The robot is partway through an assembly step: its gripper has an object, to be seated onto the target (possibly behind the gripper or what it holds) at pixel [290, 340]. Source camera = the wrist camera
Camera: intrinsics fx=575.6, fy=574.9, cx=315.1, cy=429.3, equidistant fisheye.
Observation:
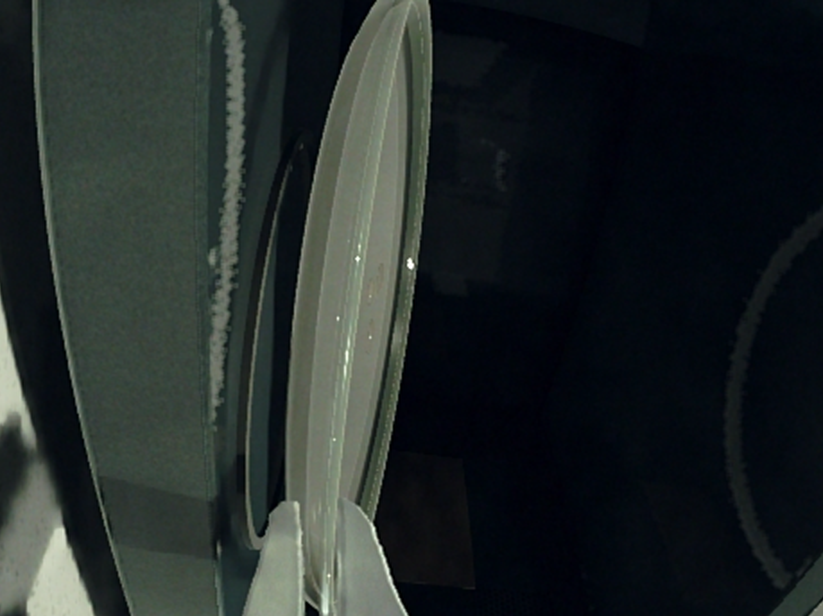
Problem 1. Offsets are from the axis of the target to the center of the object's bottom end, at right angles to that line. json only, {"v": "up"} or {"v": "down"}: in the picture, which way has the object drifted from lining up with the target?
{"v": "up"}

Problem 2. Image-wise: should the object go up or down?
Down

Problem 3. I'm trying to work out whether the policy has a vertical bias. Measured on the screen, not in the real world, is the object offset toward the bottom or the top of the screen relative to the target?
Top

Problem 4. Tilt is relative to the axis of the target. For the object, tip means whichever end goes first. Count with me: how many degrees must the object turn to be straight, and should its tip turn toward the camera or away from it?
7 degrees, toward the camera.

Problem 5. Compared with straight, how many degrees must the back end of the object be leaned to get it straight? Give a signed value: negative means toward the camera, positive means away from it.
+7°
